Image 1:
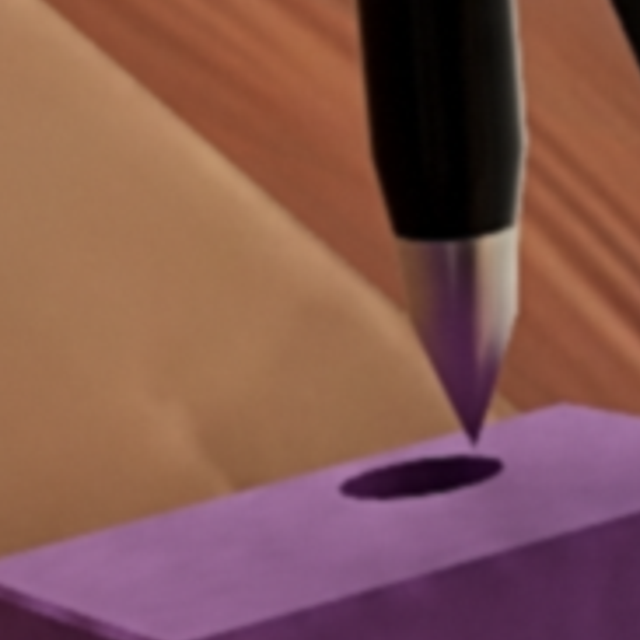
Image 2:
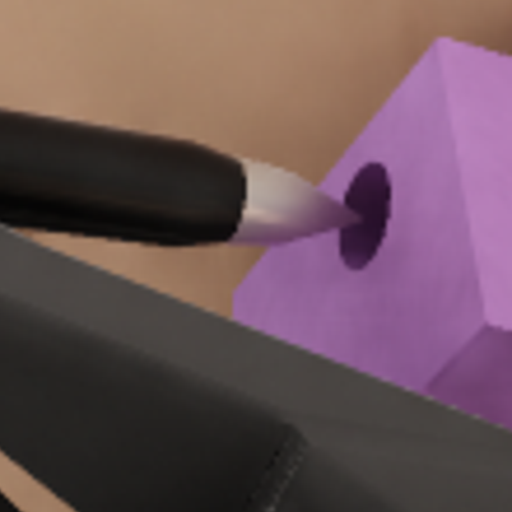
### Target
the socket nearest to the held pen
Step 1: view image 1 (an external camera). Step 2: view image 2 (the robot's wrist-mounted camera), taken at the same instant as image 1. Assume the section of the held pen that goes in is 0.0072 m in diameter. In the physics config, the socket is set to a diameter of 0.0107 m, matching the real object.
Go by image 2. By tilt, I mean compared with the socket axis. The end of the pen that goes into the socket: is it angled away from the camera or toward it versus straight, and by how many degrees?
Away from the camera, 4°
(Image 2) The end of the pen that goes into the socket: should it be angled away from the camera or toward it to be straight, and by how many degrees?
Toward the camera, 4°
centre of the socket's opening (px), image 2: (363, 215)
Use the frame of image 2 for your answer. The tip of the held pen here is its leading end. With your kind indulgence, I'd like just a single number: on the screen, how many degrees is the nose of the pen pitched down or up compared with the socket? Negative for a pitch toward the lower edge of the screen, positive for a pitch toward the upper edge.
+4°
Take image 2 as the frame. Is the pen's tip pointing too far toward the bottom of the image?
No
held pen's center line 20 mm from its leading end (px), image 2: (177, 192)
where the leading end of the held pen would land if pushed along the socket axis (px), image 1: (478, 472)
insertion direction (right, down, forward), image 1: [0.18, 0.97, 0.16]
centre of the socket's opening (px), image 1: (421, 477)
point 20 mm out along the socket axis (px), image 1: (372, 178)
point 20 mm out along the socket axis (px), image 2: (178, 170)
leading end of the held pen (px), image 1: (474, 448)
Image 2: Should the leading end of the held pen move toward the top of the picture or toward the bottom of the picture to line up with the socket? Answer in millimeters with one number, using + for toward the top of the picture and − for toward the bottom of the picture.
0
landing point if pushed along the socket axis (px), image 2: (379, 223)
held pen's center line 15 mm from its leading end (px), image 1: (454, 225)
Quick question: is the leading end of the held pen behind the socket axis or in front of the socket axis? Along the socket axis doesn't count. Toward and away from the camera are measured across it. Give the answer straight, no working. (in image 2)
in front
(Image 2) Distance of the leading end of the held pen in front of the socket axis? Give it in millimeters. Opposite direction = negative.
+4
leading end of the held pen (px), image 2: (365, 219)
